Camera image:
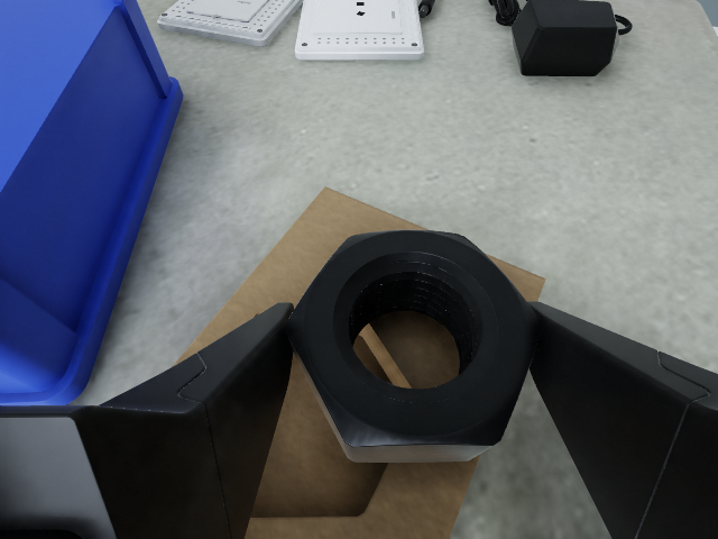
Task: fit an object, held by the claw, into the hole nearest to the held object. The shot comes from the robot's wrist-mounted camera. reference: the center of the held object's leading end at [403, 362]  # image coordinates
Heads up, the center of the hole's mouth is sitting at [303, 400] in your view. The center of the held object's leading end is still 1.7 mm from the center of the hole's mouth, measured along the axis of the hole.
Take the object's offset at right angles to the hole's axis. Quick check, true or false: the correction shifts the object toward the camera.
True
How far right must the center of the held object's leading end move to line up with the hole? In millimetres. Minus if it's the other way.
-29.2
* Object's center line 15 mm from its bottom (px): [408, 342]
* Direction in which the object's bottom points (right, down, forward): [0.00, 0.53, 0.85]
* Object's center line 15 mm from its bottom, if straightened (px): [408, 341]
